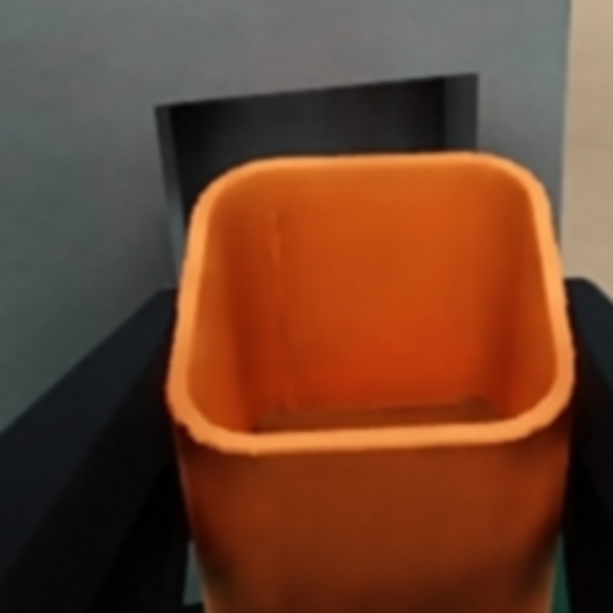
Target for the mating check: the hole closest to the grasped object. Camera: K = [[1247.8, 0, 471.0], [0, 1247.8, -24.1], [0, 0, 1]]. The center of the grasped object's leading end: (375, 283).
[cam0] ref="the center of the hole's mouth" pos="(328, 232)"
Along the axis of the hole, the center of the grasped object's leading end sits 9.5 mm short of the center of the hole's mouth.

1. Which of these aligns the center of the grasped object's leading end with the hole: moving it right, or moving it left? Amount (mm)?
Left, 3.8 mm
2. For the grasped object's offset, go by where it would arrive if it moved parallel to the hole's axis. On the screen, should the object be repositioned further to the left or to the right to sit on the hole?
It should be repositioned further to the left.
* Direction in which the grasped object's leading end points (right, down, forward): [-0.07, -0.54, 0.84]
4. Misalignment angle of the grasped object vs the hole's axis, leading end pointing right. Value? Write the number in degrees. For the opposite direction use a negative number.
8.0
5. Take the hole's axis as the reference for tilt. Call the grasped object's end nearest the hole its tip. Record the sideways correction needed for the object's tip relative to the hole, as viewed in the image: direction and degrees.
Left, 8.0°
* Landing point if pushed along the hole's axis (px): (363, 226)
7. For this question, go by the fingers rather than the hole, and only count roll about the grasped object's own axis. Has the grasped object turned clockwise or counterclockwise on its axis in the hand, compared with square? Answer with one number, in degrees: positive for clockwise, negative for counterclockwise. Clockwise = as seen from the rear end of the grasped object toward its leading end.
-0.2
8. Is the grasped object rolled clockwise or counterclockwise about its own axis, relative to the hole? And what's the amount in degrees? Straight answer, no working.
Clockwise, 0.1 degrees
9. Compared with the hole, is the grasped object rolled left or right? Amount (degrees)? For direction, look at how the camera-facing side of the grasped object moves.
Right, 0.1 degrees
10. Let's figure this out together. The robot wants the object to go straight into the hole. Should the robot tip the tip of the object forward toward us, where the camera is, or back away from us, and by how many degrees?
Back away from us, 5.7 degrees.
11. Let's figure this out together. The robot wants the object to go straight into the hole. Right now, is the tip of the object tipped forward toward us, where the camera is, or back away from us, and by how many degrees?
Forward toward us, 5.7 degrees.
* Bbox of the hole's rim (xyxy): [153, 71, 478, 380]
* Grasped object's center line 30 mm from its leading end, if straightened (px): (425, 524)
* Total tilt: 9.8 degrees
